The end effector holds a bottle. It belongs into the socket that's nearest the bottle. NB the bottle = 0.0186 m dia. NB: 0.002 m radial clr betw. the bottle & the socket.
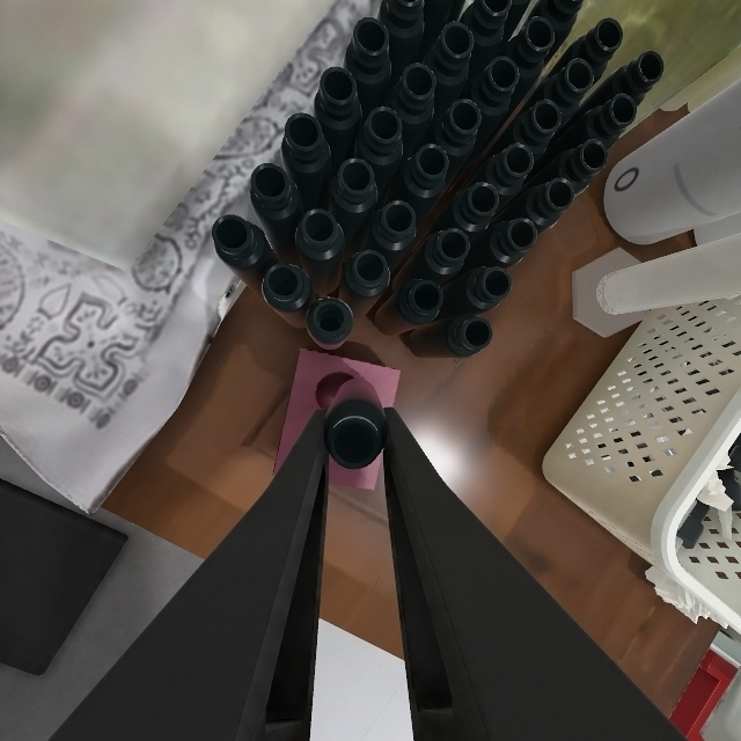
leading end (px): (357, 398)
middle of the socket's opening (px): (338, 396)
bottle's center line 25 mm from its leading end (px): (356, 410)
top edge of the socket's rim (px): (338, 371)
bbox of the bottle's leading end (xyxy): [336, 378, 377, 418]
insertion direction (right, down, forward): [-0.14, -0.04, 0.99]
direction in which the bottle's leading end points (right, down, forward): [-0.04, -0.07, 1.00]
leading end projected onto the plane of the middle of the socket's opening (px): (356, 397)
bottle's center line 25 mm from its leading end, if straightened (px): (363, 407)

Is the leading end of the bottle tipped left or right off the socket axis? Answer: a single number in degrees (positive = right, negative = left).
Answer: 6

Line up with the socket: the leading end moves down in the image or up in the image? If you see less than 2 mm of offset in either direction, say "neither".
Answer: neither

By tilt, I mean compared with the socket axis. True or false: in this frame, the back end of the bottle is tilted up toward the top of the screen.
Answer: False

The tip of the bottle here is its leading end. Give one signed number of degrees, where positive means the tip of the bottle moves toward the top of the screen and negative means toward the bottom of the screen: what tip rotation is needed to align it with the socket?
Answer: -2
